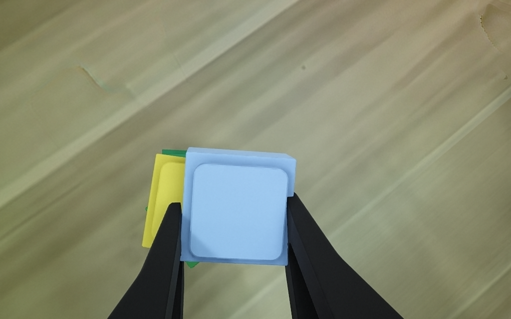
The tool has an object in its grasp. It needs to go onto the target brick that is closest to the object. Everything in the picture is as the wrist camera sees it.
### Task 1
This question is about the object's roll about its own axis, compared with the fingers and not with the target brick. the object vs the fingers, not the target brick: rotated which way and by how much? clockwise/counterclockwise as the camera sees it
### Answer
clockwise, 6°
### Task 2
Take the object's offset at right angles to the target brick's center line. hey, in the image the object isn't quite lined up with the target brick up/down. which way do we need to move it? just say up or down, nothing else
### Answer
down
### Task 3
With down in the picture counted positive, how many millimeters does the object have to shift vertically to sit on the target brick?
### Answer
1.9 mm
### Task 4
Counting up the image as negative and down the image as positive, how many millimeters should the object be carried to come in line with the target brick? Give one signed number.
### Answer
+1.9 mm
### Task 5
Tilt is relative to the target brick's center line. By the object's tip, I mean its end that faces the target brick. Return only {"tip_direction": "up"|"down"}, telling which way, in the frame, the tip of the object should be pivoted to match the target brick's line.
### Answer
{"tip_direction": "down"}
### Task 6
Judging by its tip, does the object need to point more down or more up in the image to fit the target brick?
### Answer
down
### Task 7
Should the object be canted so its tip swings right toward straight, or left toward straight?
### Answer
Left
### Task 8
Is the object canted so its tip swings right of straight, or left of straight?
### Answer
Right
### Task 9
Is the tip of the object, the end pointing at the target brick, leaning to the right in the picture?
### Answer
Yes
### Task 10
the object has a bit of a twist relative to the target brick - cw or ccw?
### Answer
ccw
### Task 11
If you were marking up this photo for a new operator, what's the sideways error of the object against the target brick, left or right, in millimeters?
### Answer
Right, 12.1 mm
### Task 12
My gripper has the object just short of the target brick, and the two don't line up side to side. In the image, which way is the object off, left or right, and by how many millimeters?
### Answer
Right, 12.1 mm
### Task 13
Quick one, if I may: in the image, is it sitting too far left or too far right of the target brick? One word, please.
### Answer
right
